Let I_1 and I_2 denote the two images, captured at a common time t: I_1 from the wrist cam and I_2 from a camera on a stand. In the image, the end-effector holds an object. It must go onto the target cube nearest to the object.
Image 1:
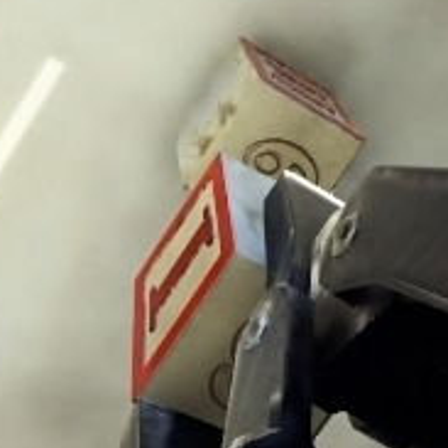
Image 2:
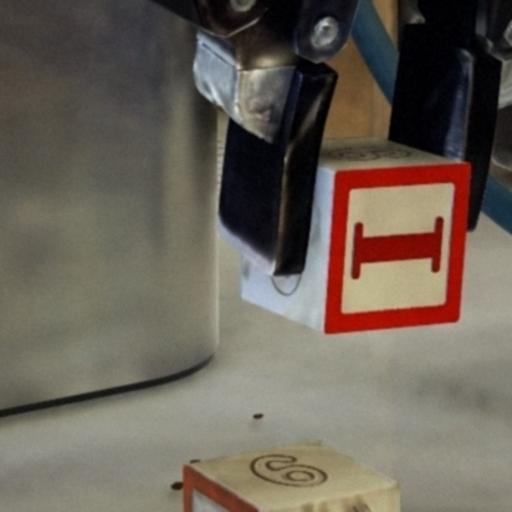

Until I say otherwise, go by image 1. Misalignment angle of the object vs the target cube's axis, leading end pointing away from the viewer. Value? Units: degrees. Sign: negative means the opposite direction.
-4
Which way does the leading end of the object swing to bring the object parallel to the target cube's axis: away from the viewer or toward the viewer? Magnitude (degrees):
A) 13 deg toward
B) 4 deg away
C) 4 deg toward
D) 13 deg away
B
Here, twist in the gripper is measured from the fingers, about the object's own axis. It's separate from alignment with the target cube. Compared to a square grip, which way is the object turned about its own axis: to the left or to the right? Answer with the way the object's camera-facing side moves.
Right
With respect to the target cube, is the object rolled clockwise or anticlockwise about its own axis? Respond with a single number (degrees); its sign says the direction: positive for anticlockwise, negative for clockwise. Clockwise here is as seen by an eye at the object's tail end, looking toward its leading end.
2
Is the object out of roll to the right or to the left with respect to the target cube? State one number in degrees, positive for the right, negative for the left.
-2
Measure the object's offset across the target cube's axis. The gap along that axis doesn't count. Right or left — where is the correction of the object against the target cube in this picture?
Right
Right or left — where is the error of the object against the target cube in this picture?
Left
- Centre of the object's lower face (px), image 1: (246, 248)
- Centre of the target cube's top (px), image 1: (277, 164)
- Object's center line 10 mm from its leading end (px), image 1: (253, 283)
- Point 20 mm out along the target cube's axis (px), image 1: (294, 207)
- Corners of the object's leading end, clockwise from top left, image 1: (219, 149), (357, 220), (271, 340), (131, 278)
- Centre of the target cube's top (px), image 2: (290, 473)
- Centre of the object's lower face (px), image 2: (347, 310)
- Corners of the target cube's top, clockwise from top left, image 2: (181, 462), (319, 438), (402, 483), (259, 510)
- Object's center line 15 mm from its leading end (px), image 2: (352, 230)
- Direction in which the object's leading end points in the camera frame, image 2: [-0.05, 0.98, 0.17]
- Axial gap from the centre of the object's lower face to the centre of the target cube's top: 33.0 mm
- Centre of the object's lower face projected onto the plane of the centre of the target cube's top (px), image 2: (346, 481)
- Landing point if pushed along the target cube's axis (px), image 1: (226, 170)
